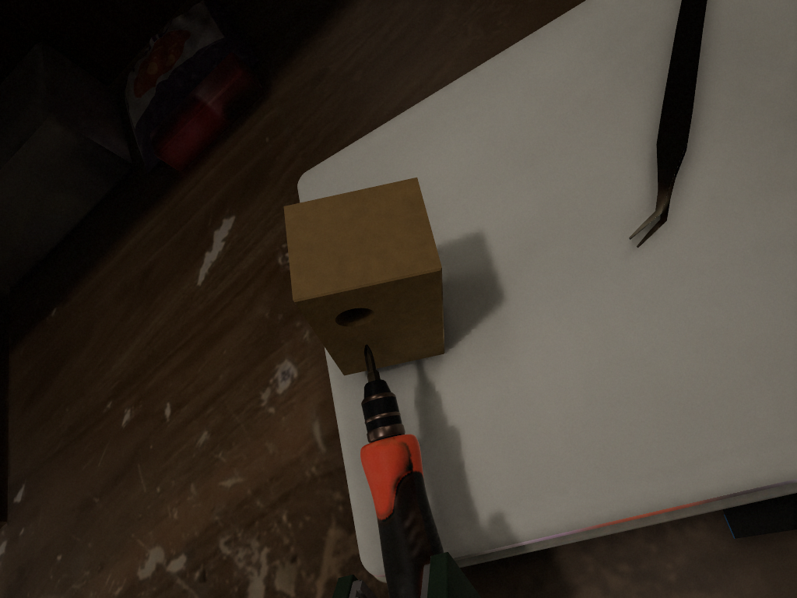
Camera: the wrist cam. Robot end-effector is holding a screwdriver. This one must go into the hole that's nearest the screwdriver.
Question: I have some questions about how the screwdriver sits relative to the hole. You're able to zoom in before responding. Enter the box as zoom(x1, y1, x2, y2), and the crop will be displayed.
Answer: zoom(230, 290, 470, 530)
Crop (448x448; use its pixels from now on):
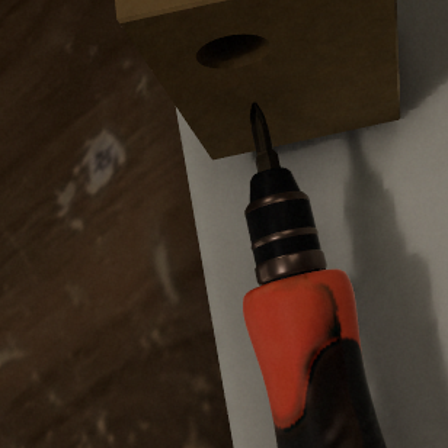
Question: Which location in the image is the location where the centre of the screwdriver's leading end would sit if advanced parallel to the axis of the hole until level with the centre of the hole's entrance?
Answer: [252, 95]
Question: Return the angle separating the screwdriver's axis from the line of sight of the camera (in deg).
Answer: 72°
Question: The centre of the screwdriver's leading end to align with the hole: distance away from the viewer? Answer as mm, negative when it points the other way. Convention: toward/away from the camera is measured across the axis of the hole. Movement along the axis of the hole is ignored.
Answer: -19
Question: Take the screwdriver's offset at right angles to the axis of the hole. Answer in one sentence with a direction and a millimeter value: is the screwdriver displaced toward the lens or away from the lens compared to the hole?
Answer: It is displaced 19 mm away from the lens.
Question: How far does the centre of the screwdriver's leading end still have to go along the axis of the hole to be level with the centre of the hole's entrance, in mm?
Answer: 1 mm
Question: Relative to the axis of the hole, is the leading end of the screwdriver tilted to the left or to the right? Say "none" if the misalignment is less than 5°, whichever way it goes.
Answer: none
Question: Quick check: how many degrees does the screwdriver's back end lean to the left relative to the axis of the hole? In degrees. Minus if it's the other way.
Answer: -3
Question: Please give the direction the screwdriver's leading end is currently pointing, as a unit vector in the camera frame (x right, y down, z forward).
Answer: [-0.23, -0.89, 0.38]
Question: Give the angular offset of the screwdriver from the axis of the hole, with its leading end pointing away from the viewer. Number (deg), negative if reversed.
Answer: -4
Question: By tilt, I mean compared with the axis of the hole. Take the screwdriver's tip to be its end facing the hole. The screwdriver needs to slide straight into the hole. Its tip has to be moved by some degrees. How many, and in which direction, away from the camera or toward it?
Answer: 4 degrees, away from the camera.
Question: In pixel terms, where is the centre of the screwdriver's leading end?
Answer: [254, 102]
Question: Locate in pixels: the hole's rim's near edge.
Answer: [230, 35]
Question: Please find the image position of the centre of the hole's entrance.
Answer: [233, 52]
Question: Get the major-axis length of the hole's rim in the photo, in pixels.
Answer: 76 px
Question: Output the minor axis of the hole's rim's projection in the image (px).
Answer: 33 px
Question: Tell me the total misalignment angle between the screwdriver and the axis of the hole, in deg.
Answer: 5°
